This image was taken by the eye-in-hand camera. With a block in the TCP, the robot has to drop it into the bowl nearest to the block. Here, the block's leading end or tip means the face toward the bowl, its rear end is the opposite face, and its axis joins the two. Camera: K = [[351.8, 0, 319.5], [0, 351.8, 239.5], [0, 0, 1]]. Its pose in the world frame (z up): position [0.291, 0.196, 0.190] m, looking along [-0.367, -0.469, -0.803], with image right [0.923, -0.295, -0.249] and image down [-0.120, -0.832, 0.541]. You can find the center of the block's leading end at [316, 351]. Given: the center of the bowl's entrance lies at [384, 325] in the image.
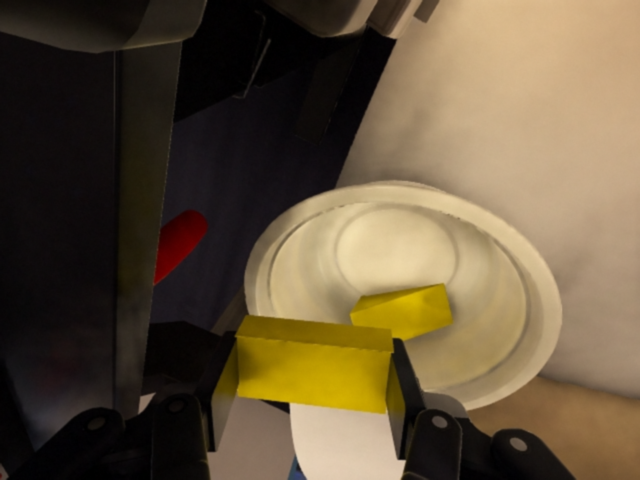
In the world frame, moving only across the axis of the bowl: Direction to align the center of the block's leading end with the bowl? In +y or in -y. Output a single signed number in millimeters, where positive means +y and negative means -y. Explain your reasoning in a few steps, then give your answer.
Move right ≈ 27.9 mm, along [0.92, -0.39, 0.00]
Move away from the camera ≈ 12.2 mm, along [-0.39, -0.92, 0.00]
y: 27.9 × -0.39 + 12.2 × -0.92 = -22.1 mm
=> -22.1
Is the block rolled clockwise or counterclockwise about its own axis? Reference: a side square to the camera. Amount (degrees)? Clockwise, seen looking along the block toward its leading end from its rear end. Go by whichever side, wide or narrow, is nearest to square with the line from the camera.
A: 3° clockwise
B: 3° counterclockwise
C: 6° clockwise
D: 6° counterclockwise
D
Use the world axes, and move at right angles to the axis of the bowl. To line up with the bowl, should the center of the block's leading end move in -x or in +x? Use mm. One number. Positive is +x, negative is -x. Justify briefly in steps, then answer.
Move right ≈ 27.9 mm, along [0.92, -0.39, 0.00]
Move away from the camera ≈ 12.2 mm, along [-0.39, -0.92, 0.00]
x: 27.9 × 0.92 + 12.2 × -0.39 = 20.9 mm
=> 20.9
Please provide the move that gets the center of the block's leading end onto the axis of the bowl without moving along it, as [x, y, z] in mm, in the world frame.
[20.9, -22.2, 0.0]
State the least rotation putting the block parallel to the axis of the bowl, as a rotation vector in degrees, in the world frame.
[10, -11, 0]
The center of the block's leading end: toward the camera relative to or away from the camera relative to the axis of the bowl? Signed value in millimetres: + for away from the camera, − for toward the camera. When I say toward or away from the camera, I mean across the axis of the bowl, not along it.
-12.2
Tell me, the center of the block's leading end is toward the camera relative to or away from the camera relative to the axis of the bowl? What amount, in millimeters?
12.2 mm toward
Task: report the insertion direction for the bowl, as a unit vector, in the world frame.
[0.00, 0.00, -1.00]
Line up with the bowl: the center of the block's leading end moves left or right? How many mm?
27.9 mm right
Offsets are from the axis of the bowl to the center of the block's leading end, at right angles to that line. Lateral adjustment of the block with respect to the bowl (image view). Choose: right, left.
Right
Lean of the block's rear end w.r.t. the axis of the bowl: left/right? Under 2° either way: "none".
Right
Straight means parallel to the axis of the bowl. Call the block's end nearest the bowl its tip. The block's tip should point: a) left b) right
b
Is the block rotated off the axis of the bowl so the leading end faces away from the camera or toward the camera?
Away
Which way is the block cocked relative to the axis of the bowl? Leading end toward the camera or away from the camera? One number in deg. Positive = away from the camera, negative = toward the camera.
14
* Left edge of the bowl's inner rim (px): [255, 292]
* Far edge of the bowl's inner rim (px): [362, 400]
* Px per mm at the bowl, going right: 2.0
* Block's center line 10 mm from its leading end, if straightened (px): [309, 371]
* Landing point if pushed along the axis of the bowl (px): [334, 294]
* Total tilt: 15°
